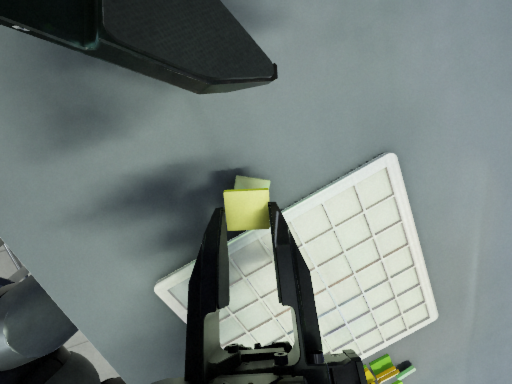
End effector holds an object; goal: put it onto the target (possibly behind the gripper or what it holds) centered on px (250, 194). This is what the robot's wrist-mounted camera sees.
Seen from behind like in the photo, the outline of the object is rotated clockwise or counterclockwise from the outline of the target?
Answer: counterclockwise
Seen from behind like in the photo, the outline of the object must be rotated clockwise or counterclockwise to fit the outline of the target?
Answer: clockwise
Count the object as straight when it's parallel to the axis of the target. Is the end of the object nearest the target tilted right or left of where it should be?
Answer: right
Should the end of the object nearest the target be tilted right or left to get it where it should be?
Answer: left
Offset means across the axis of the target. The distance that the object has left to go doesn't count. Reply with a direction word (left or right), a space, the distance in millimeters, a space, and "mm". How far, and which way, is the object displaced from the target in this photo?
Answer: left 5.3 mm
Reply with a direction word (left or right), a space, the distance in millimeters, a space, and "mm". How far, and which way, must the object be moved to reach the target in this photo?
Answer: right 5.3 mm
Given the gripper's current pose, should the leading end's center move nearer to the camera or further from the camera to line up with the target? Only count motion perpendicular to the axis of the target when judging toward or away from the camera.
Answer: further
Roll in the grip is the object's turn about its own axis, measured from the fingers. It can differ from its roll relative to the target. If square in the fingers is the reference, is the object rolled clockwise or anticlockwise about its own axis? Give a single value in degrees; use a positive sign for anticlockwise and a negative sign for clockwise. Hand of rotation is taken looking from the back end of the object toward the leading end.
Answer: -2
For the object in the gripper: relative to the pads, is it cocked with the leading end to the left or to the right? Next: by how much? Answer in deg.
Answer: Hard to tell from this view: probably between 15° left and 30° right. A closer look or another angle would help.
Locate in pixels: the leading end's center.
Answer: (247, 208)
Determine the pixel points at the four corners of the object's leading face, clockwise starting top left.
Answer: (223, 189), (268, 187), (269, 226), (227, 228)
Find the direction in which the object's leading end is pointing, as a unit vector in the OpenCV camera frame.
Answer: [-0.02, -0.38, 0.92]
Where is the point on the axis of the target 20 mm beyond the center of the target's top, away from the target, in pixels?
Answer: (254, 204)
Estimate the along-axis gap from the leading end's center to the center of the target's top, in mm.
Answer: 32.5 mm
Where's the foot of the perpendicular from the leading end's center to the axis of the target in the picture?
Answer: (257, 212)
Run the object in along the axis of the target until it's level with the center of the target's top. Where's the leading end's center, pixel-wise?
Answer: (242, 192)
